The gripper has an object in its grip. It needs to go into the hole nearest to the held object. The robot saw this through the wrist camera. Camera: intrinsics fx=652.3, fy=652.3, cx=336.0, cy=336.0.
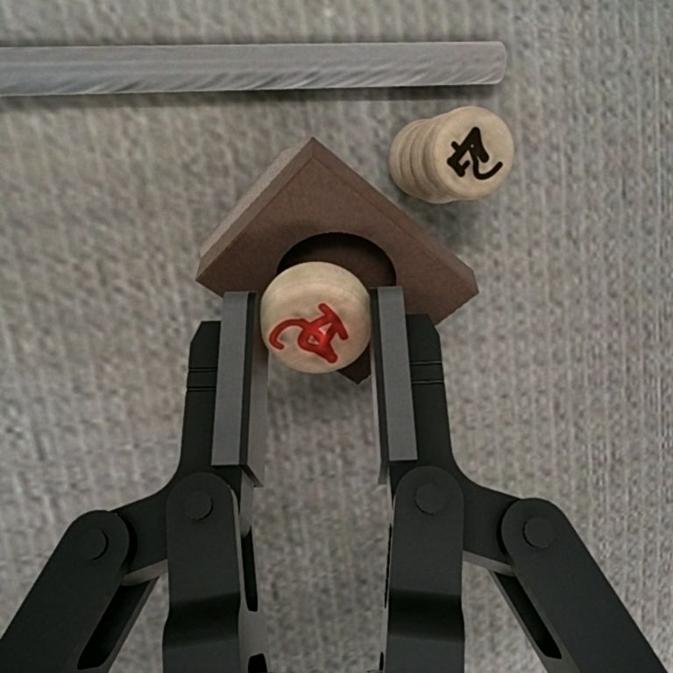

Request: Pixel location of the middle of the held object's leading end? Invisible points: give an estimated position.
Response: (317, 304)
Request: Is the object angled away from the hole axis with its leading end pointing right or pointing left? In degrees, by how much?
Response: 0°
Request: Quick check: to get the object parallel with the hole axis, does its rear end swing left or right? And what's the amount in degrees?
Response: 0°
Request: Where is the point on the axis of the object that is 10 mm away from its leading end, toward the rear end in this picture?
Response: (315, 330)
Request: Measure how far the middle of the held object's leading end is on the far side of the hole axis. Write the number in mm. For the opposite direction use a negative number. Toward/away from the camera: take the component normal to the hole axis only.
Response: -5.8
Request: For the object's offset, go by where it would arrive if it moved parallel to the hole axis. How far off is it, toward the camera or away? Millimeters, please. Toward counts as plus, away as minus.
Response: +5.8 mm
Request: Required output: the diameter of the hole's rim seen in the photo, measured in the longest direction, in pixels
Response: 121 px
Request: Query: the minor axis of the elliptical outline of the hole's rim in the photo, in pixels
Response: 97 px
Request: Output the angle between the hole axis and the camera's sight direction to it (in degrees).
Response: 37°
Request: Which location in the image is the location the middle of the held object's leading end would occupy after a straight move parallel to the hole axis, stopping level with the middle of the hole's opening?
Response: (318, 264)
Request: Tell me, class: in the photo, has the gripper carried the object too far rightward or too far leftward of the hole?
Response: It has carried it too far leftward.
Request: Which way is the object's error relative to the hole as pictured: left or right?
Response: Left
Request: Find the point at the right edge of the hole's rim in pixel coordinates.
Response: (396, 285)
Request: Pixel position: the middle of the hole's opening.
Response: (335, 283)
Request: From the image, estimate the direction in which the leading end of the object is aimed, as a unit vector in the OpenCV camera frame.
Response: [0.00, -0.60, 0.80]
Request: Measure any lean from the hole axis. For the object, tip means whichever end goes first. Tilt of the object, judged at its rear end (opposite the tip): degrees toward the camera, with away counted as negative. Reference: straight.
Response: 5°
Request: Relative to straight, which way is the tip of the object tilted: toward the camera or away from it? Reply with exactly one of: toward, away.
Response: away
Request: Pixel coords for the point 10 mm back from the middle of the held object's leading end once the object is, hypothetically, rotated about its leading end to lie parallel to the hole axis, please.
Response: (315, 333)
